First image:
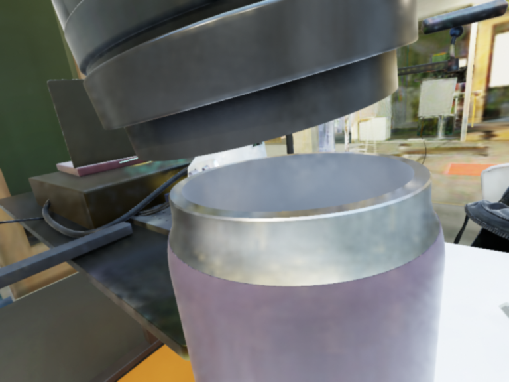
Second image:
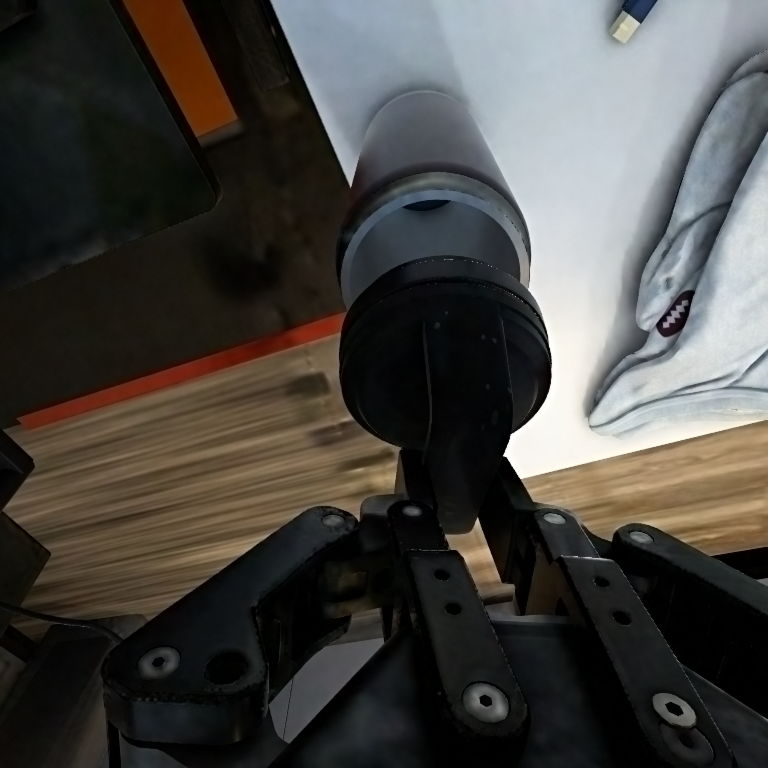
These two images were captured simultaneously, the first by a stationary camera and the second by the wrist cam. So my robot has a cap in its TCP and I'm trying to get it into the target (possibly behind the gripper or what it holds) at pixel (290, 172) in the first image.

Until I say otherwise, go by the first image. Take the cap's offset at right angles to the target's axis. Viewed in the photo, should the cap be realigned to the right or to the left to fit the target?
Right
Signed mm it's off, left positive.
7.5 mm
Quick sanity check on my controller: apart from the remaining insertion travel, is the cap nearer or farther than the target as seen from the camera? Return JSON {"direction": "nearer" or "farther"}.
{"direction": "nearer"}
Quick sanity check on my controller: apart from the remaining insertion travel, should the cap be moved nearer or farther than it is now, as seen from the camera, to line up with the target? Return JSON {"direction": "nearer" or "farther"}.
{"direction": "farther"}
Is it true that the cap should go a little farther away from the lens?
Yes
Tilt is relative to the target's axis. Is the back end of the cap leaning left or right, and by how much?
Left, 8°
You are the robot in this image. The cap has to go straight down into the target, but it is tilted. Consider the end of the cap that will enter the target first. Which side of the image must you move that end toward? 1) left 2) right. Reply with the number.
1
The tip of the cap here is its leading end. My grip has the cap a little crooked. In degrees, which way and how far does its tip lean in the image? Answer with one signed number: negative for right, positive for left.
-8°
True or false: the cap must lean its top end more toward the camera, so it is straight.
False
